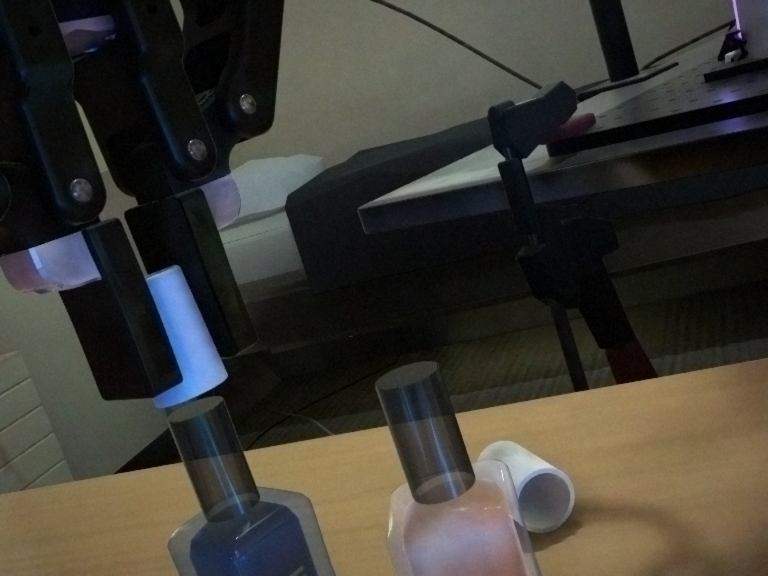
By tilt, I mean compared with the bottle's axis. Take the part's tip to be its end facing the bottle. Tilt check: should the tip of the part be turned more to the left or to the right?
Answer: left

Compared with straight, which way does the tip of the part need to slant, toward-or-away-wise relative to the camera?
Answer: Away from the camera

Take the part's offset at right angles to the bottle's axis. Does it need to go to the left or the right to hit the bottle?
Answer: left

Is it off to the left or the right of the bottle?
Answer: right

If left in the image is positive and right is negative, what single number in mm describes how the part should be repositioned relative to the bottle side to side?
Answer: +0.9 mm

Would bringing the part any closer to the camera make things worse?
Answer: No

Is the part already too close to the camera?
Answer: No

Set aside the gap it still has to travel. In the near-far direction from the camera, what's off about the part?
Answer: It's too far from the camera.
